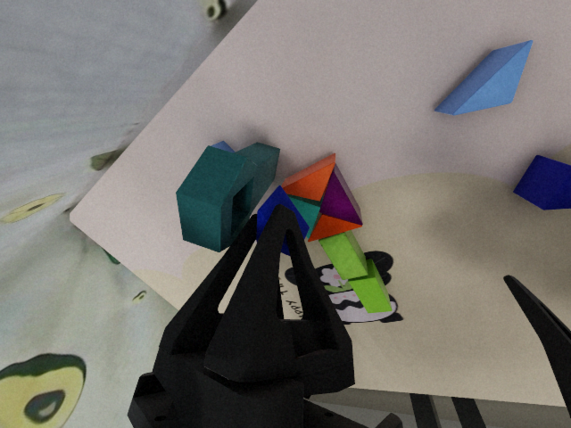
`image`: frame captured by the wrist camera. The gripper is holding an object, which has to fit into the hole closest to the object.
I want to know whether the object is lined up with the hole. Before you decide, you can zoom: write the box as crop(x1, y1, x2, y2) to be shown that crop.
crop(200, 130, 340, 270)
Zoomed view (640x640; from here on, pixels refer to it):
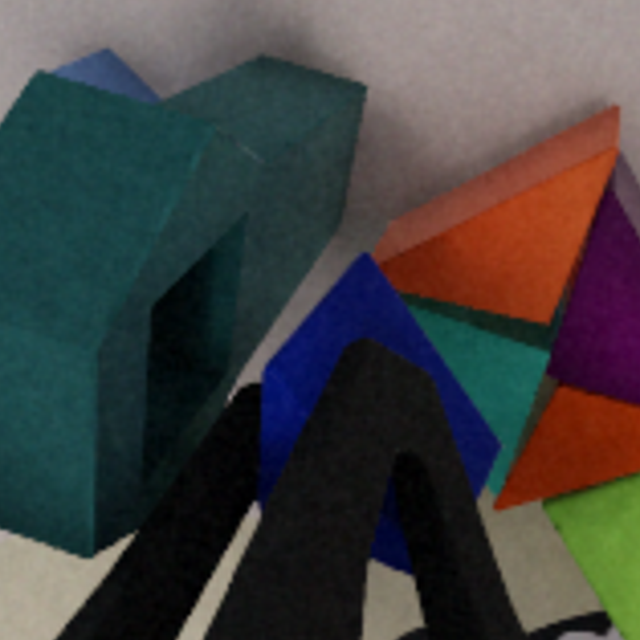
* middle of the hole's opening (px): (196, 345)
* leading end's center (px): (309, 379)
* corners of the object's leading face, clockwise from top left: (361, 247), (344, 389), (256, 512), (260, 365)
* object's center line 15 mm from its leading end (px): (408, 418)
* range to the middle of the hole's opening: 12.1 cm
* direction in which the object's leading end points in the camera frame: [-0.91, -0.35, 0.21]
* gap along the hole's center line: 15.9 mm
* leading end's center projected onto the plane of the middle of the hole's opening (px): (201, 344)
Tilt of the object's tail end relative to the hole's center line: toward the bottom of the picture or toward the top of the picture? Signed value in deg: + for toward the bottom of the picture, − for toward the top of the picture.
+3
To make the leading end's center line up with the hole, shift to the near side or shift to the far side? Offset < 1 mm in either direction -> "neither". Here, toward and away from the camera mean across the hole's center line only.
near side
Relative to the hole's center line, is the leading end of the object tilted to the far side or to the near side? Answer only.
far side
